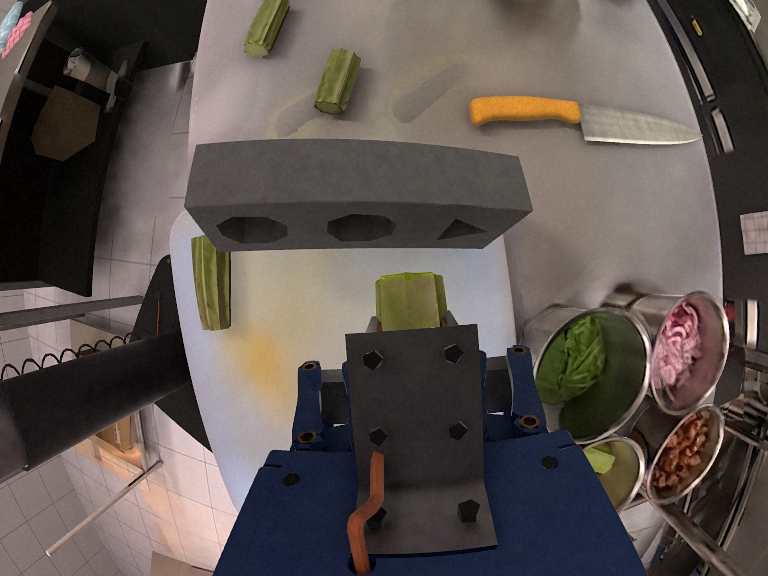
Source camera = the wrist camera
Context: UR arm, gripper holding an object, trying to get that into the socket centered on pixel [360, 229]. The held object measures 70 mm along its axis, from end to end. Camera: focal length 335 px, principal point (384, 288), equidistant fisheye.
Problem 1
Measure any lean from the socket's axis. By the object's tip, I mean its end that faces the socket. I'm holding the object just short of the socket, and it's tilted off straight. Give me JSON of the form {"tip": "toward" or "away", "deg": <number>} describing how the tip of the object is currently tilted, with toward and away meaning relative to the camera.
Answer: {"tip": "toward", "deg": 5}

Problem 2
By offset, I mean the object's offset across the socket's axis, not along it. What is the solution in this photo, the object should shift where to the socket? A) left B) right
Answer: A

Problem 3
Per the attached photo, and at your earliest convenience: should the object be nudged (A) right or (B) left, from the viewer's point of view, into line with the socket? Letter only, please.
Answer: B

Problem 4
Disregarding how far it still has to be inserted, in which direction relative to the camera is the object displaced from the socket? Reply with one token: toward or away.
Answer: toward
